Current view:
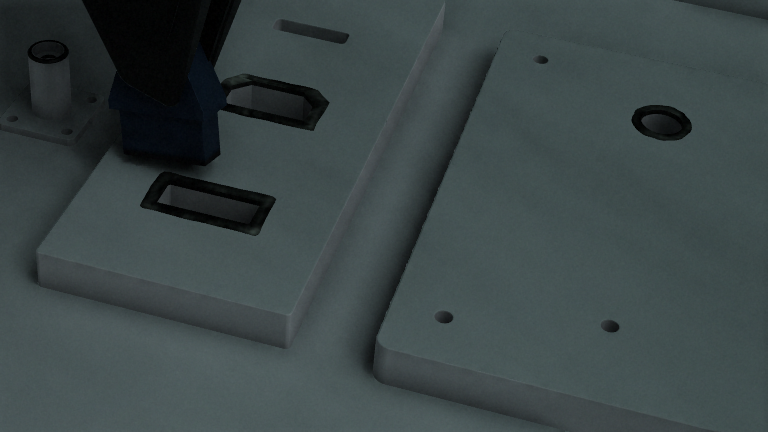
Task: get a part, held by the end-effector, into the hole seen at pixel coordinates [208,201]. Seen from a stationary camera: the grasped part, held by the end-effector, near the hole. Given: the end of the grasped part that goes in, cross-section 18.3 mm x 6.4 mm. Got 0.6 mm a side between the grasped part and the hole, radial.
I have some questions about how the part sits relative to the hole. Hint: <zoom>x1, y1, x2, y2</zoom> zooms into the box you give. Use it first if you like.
<zoom>20, 0, 340, 320</zoom>
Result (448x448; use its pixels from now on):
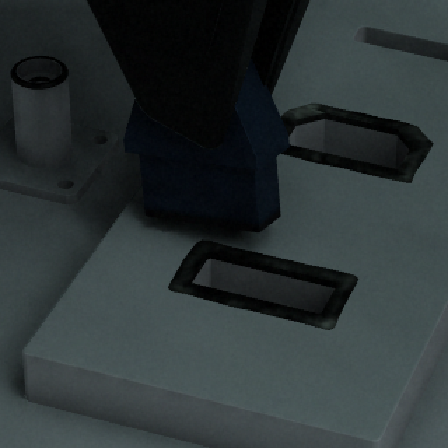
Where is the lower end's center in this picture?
(212, 215)
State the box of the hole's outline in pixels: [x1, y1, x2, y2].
[187, 251, 339, 314]
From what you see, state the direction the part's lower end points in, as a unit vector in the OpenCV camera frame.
[0.02, 0.91, 0.42]
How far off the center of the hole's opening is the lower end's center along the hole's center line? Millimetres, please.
3.2 mm
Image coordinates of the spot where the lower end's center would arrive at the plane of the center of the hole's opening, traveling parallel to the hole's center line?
(213, 234)
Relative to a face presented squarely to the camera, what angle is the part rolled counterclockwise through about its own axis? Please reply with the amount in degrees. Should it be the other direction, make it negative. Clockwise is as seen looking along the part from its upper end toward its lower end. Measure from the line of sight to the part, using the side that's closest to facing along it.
-31
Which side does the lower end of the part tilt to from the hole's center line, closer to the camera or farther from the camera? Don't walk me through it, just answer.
Closer
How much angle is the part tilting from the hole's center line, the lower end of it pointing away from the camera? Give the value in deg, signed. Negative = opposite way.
-14
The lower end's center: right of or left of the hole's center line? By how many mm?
Left, 7.0 mm
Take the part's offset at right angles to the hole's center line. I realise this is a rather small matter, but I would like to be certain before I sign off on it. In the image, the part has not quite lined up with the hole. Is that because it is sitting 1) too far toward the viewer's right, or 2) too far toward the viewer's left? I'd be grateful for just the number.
2
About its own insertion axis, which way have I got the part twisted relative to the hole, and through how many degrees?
Clockwise, through 7 degrees.
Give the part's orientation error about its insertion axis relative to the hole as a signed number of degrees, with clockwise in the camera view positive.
7°
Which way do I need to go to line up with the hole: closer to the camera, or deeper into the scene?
Closer to the camera.
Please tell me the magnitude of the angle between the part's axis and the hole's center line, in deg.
15°
